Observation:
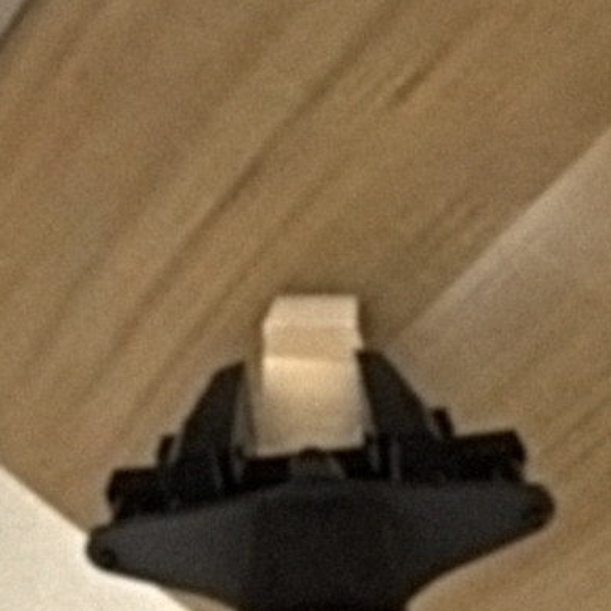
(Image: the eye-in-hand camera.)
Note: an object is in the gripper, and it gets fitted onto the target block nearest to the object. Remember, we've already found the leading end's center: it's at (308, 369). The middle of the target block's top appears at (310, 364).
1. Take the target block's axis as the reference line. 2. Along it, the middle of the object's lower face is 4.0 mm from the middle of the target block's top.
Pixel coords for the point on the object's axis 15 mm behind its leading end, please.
(309, 389)
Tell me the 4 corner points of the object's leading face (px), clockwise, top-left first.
(267, 322), (358, 331), (346, 413), (259, 405)
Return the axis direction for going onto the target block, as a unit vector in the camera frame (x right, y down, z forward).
[0.13, -0.43, 0.89]
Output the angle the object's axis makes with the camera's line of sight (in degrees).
23
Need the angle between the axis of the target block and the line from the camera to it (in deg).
24
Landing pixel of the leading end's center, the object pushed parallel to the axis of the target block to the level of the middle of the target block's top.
(309, 364)
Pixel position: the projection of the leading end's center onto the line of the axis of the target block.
(308, 370)
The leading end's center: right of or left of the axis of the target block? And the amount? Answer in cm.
0.03 cm left
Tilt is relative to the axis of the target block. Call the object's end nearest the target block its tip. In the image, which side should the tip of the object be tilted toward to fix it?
Right
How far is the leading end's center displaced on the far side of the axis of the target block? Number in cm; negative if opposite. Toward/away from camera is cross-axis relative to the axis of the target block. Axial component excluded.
-0.02
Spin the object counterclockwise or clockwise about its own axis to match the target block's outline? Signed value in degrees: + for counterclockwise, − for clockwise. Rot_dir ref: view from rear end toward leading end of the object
+8
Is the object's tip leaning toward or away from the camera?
It's leaning away from the camera.
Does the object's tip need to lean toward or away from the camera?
It needs to lean toward the camera.
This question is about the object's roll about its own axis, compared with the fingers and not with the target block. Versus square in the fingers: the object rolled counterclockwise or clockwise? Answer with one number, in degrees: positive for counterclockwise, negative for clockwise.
-12
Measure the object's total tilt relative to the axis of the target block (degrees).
8
